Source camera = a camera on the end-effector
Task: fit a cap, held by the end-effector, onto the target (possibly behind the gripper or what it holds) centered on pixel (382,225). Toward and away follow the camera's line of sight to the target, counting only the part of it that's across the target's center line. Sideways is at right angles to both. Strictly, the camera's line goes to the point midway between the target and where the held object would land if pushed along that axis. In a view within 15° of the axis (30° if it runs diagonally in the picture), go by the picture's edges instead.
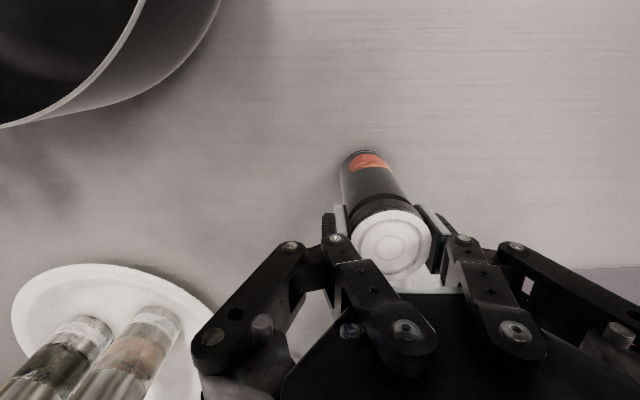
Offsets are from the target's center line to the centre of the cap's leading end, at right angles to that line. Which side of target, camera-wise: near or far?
Near.
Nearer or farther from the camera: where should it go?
farther
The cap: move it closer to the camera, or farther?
Farther
